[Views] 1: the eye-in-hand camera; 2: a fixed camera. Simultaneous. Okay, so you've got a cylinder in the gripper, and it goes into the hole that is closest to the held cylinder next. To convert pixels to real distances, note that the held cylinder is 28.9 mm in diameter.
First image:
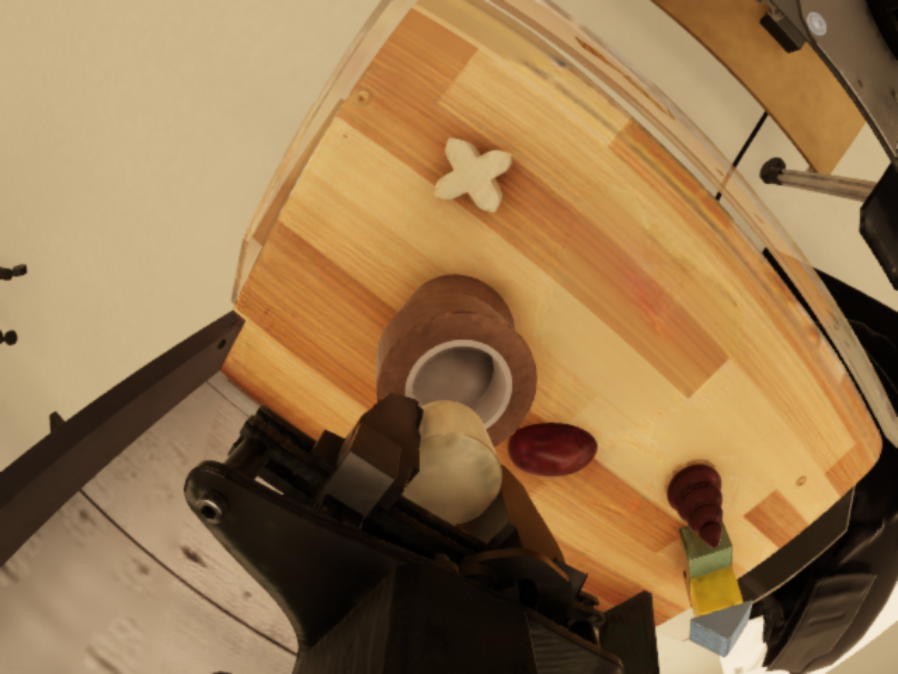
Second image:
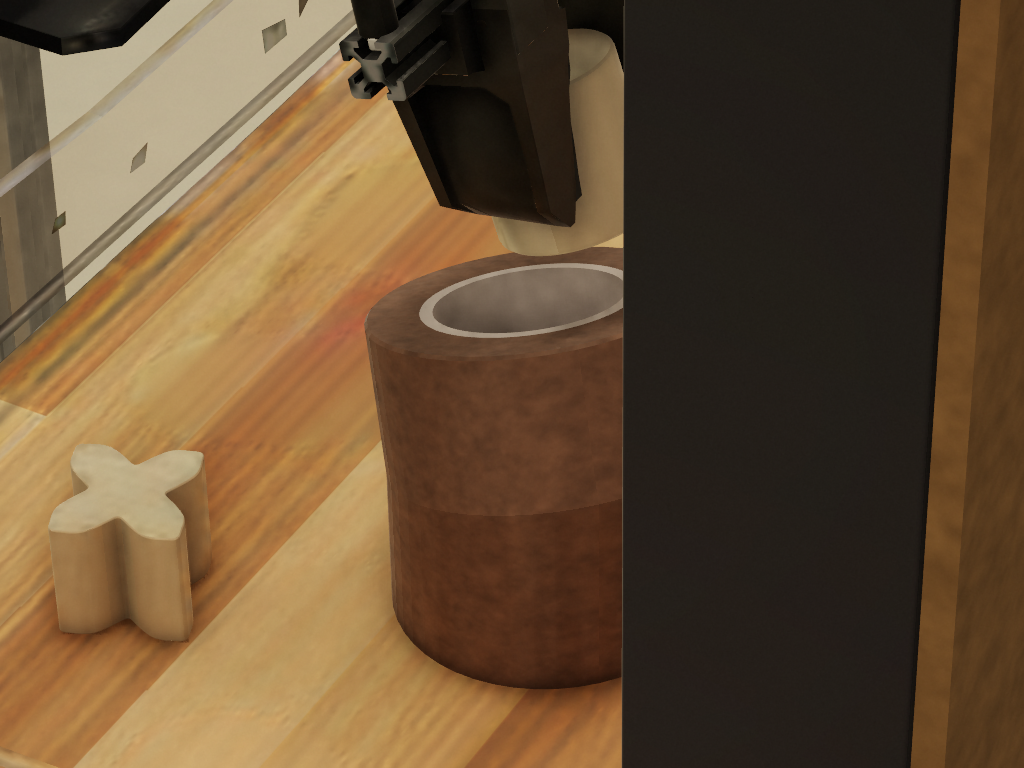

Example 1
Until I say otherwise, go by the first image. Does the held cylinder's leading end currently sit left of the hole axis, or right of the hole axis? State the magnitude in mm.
left, 11.0 mm
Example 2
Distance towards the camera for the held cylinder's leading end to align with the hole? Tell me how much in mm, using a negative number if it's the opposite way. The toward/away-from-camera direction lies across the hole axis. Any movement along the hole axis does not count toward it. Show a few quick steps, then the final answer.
The first image: leading end at (443, 441), hole at (459, 391)
The second image: leading end at (579, 218), hole at (529, 299)
Let g be the gap along the axis, d the offset away from the first image's camera, and s the offset to the right in the first image
s ≈ -11.0 mm
In the first image it looks 12.9 mm out along the axis: 0.47 g + 0.88 d + 0.07 s = 12.9
In the second image it looks 12.8 mm out along the axis: 0.95 g + 0.11 d + 0.29 s = 12.8
Solving: g = 16.0 mm, d = 7.0 mm
Final answer: 7.0
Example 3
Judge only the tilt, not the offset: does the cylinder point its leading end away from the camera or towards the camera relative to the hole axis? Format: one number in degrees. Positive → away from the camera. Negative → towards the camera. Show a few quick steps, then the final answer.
Leading end at (443, 441)
20 mm back along its center line: (447, 466)
If it were straight, that would be at (454, 476)
The difference has a component of 10.3 px towards the camera
At about 2.71 px/mm, that's 10.3 / 2.71 = 3.8 mm
Its tail end leans asin(3.8 / 20) = 11° that way, so its leading end points away from the camera
Final answer: 11
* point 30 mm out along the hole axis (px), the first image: (478, 434)
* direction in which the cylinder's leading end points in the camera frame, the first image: [-0.07, -0.15, 0.99]
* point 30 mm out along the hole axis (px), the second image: (507, 136)
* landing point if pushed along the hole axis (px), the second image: (591, 305)
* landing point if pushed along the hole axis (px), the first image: (436, 418)
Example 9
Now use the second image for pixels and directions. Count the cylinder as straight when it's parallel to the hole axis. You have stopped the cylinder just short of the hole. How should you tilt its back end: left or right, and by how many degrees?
Right, 9°
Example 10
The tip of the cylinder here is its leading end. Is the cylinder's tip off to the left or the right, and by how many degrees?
The right, 9°
